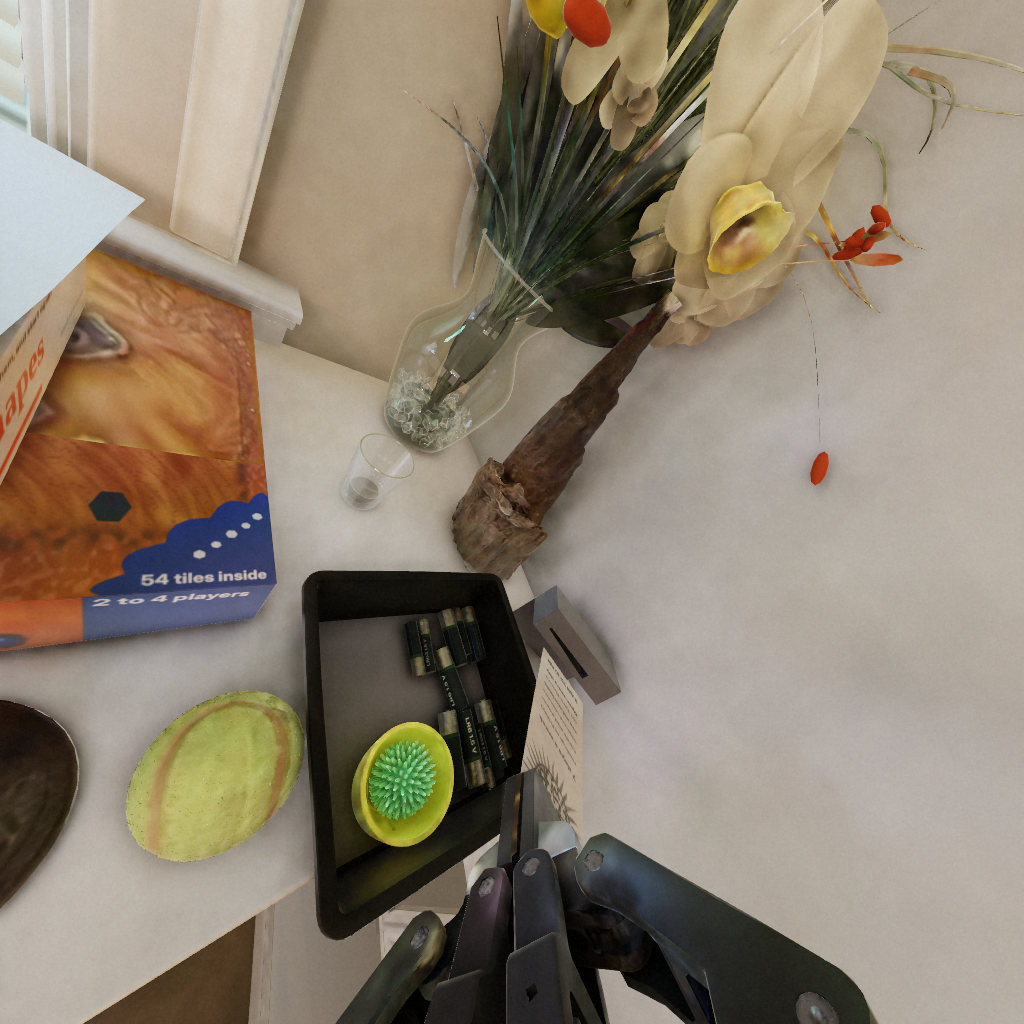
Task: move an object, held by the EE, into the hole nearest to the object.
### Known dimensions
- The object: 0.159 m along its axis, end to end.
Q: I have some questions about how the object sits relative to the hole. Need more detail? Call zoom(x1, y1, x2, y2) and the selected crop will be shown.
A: zoom(320, 560, 770, 1010)
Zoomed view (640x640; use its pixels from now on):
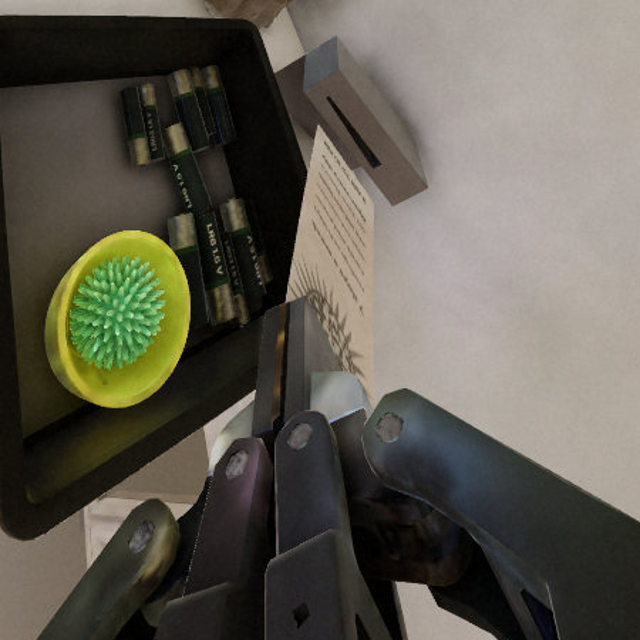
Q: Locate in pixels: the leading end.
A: [345, 163]
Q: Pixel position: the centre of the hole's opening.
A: [354, 131]
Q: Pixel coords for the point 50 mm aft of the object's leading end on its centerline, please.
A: [342, 210]
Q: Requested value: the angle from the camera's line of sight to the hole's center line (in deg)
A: 35°
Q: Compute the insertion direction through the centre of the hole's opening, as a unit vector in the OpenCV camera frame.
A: [0.10, -0.23, 0.97]
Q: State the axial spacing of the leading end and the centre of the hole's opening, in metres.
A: 0.0320 m
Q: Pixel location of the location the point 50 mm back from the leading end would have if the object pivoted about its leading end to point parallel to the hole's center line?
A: [350, 236]
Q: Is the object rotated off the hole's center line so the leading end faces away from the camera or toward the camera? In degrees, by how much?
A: away, 15°
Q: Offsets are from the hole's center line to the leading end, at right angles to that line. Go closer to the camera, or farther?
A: Farther.
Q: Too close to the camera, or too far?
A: Too close.
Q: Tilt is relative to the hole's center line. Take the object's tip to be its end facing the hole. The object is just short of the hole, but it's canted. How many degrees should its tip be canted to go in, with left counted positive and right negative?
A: +3°
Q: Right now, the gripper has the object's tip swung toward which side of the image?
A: Right
